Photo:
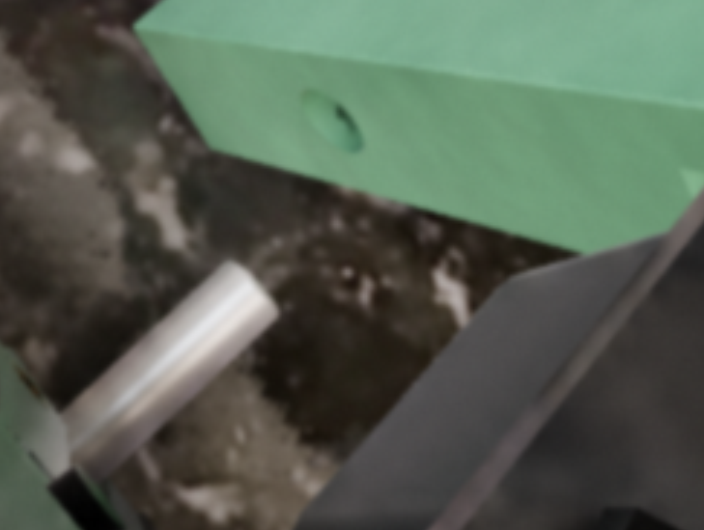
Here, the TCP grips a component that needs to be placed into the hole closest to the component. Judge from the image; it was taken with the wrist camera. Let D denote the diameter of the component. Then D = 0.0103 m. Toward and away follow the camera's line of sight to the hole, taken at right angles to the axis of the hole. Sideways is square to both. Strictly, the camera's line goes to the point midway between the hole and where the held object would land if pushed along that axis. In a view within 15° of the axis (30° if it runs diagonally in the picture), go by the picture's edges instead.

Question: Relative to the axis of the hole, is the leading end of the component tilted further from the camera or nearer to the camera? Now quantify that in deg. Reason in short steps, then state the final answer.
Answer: If it were straight, the component would be seen about 73° from end-on
It's seen about 82° from end-on
Its tail end leans 82 - 73 = 9° further from the camera, so its leading end points nearer to the camera
=> Nearer, 9°
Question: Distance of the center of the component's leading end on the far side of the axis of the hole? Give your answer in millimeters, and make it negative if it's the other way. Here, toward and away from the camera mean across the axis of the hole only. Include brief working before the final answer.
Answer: Leading end at [256, 285], hole at [331, 121]
Gap along the axis ≈ 21.0 mm
Pushed straight in, it lands at [358, 186]
Its miss has a component of 27.3 px further from the camera
Scale that way ≈ 2.87 px/mm
Offset = 27.3 / 2.87 = 9.5 mm
=> 9.5
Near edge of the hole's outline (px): [343, 108]
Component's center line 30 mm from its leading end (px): [95, 434]
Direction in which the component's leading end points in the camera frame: [0.75, -0.66, 0.12]
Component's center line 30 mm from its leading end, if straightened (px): [99, 436]
